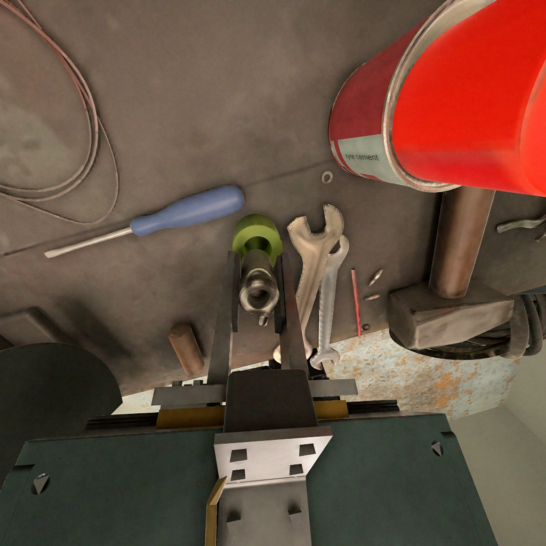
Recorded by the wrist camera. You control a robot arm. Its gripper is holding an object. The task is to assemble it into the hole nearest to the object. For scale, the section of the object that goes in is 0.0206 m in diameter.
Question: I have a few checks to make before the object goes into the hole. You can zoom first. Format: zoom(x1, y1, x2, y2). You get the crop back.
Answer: zoom(210, 200, 320, 310)
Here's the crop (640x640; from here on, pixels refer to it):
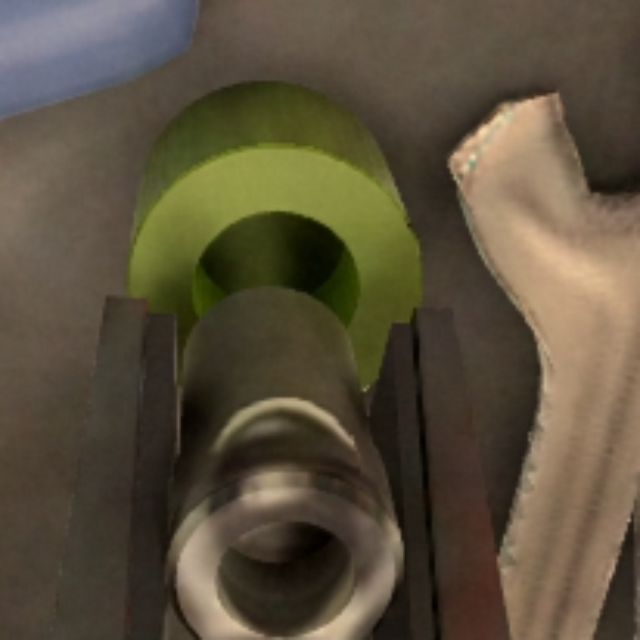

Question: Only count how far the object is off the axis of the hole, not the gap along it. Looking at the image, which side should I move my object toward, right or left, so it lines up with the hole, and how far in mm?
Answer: Right, 1.9 mm

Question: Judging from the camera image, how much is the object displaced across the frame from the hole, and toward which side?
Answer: 1.9 mm toward the left

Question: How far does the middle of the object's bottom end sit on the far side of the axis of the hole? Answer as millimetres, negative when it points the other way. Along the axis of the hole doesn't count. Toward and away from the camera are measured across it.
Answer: 3.3

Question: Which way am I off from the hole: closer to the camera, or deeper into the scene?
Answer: Deeper into the scene.

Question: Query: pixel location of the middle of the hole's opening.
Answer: (276, 290)

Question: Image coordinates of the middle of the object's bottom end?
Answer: (268, 364)

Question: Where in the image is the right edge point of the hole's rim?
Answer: (360, 282)

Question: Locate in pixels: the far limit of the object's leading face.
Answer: (276, 438)

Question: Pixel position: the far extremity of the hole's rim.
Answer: (284, 365)

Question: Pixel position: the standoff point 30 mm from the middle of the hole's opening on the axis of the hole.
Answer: (289, 399)

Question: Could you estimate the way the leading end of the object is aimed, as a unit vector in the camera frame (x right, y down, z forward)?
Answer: [-0.11, -0.48, 0.87]

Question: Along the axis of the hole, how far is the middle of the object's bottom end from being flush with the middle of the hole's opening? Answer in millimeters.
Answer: 14.5 mm

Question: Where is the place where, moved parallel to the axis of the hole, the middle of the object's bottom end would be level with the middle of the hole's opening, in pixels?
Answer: (264, 315)

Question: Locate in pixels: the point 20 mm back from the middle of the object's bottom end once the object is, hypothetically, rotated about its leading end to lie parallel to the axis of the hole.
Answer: (276, 448)

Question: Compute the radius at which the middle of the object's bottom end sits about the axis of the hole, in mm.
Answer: 3.8
